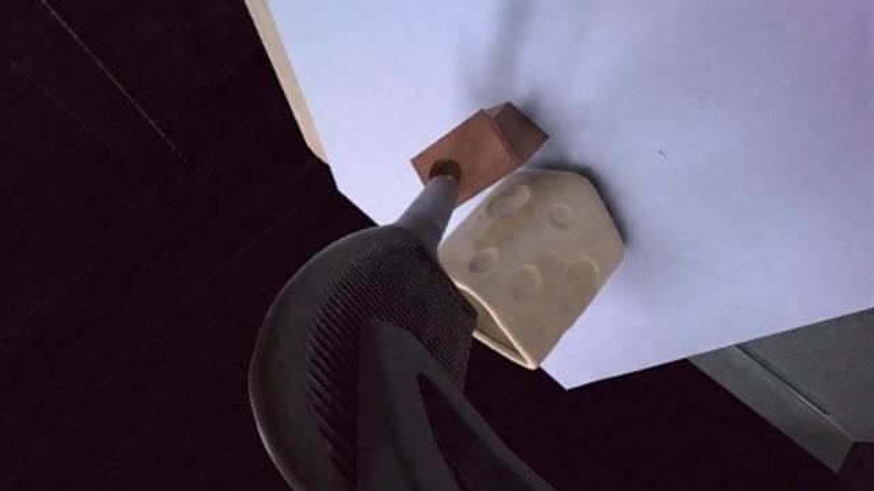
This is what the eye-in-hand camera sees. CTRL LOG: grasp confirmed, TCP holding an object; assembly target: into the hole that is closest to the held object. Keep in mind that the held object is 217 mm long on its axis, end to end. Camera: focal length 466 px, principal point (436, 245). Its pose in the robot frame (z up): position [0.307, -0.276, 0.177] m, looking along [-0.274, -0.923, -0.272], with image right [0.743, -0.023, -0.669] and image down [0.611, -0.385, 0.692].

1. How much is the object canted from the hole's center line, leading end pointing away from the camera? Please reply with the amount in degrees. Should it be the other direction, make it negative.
+17
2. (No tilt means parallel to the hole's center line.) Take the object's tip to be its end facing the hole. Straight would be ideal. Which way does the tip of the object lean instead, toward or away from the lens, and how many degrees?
Away from the lens, 17°
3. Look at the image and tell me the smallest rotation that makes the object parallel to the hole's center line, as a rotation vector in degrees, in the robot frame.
[-5, -10, 17]
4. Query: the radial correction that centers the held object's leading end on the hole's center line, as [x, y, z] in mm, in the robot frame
[-9.9, 3.1, -5.1]
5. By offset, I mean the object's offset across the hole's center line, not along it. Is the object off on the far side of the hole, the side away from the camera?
No
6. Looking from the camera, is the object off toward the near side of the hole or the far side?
Near side
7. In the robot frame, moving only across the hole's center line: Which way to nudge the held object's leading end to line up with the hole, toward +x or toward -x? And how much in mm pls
-x, 9.9 mm
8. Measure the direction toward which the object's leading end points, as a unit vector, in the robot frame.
[-0.34, -0.75, -0.56]
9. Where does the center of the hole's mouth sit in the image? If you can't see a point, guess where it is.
(445, 174)
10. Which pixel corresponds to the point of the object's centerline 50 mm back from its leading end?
(430, 210)
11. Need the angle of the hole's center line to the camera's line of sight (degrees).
22°
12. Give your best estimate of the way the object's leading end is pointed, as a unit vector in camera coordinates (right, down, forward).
[0.15, -0.31, 0.94]
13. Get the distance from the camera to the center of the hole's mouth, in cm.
28.7 cm
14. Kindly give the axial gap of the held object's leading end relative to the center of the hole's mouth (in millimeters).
13.3 mm
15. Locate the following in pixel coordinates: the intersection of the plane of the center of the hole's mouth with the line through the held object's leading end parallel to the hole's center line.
(451, 191)
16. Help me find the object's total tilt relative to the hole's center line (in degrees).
20°
